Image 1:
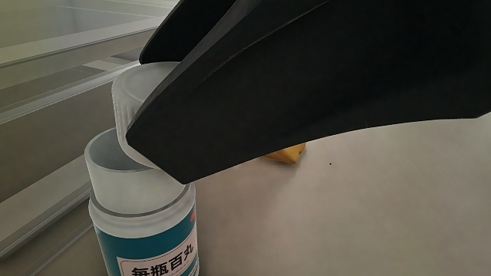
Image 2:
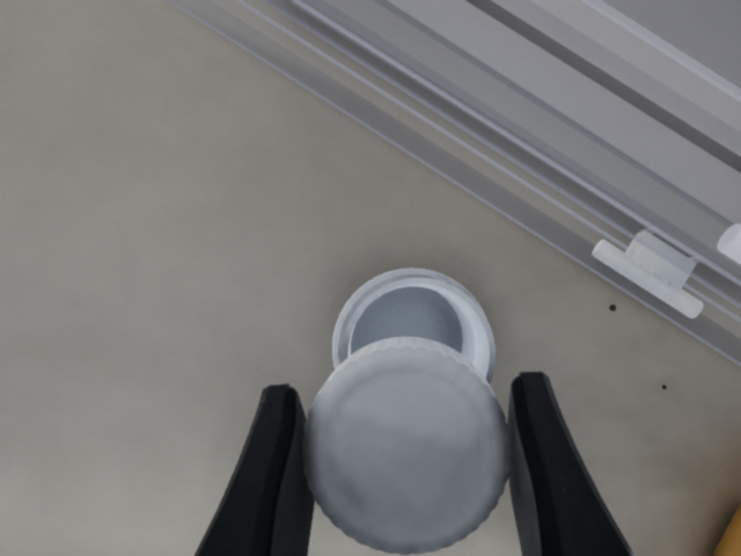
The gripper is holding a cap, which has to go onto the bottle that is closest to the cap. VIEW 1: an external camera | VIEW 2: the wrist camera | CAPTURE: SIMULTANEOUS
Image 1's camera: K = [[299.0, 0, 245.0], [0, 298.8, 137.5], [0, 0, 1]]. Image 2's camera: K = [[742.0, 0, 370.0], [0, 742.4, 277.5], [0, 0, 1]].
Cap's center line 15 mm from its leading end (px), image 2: [405, 448]
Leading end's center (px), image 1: [178, 135]
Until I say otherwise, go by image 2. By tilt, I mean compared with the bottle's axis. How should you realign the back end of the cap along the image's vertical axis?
Tilt it up
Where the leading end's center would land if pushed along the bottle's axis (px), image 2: [405, 424]
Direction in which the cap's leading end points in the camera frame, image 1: [-0.13, 0.82, 0.55]
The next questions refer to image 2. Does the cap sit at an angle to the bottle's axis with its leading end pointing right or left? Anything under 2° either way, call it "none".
Right
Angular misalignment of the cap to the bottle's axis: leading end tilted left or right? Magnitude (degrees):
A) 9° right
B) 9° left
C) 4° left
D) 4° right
D
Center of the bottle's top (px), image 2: [418, 354]
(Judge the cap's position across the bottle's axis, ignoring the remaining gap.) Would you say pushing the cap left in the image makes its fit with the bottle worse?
Yes
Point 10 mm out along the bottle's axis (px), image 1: [131, 116]
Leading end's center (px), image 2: [407, 428]
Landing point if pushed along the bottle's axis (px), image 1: [179, 146]
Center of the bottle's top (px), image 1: [136, 144]
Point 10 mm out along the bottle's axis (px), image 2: [422, 357]
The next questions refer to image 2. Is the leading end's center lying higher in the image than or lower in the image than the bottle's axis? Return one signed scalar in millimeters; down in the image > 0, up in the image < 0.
14
